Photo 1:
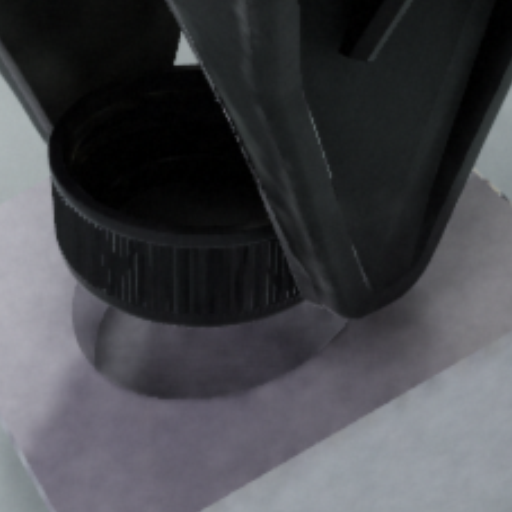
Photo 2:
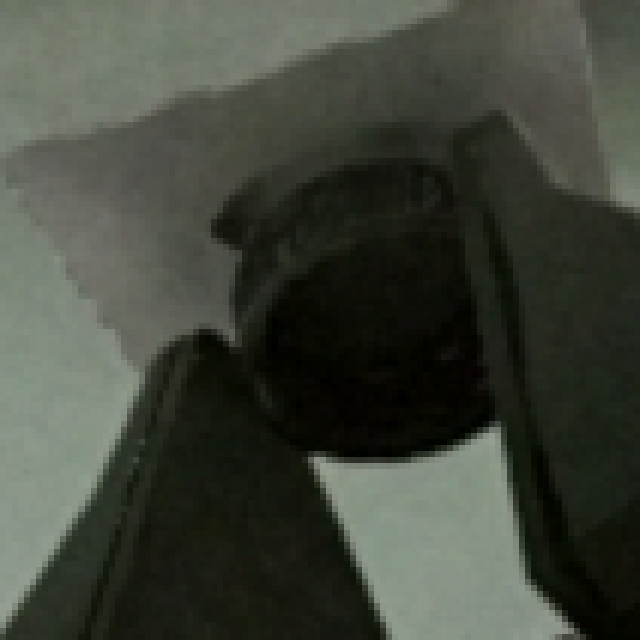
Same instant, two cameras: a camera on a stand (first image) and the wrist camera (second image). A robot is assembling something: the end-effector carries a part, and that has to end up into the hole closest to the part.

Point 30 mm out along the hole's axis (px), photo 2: [443, 482]
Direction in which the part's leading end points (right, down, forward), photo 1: [0.08, 0.79, 0.60]
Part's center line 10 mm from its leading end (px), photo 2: [395, 334]
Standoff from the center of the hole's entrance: 5.5 mm
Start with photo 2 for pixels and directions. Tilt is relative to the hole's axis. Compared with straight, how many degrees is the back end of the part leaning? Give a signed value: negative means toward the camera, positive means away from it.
-19°
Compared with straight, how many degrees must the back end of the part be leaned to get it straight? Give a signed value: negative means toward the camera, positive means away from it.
+19°
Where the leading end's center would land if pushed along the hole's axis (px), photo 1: [215, 279]
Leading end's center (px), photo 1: [200, 244]
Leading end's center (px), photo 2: [377, 270]
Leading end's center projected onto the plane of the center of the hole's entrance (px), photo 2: [363, 227]
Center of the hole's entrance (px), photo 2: [362, 226]
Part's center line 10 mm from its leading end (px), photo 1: [201, 163]
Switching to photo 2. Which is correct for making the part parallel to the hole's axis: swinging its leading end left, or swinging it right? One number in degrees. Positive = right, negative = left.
-1
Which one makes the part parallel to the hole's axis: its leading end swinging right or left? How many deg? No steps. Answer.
Left, 1°
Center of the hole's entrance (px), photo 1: [217, 278]
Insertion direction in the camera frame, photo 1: [0.38, 0.67, 0.64]
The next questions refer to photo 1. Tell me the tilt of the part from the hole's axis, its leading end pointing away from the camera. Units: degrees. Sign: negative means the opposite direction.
-4
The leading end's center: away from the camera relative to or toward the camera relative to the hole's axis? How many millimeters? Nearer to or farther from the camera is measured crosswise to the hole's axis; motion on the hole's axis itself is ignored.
Toward, 0.1 mm
